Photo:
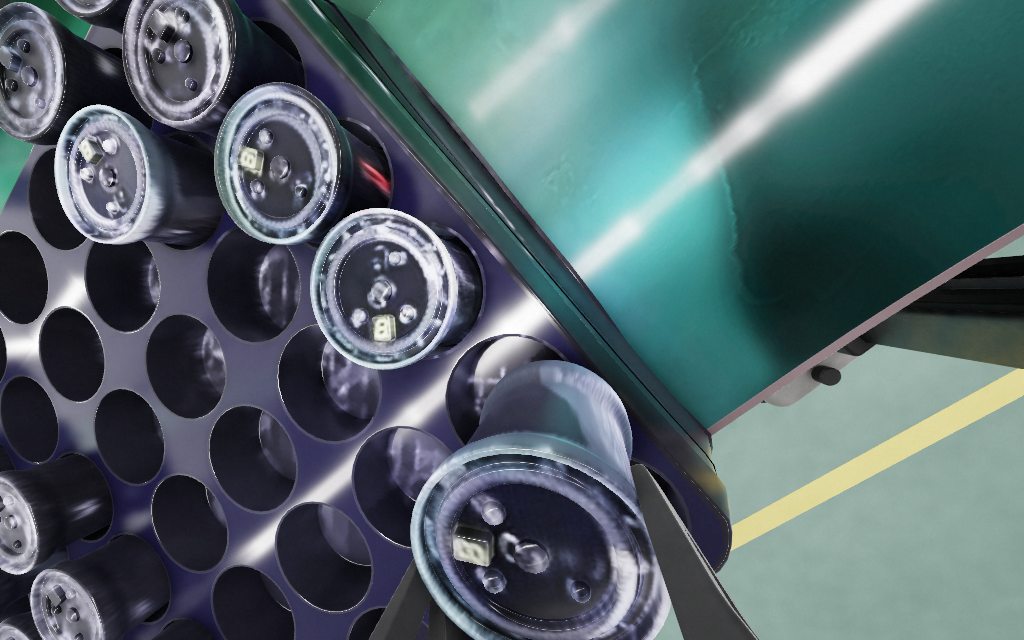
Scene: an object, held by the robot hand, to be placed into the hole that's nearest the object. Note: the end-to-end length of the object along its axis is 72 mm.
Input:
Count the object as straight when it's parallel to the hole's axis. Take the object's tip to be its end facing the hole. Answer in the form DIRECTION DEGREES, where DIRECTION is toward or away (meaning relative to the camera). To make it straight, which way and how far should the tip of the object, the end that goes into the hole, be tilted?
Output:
away 6

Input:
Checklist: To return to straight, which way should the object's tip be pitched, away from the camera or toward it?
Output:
The tip should be pitched 6° away from the camera.

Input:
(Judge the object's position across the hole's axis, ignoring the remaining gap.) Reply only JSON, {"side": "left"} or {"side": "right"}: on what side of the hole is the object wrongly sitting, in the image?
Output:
{"side": "right"}
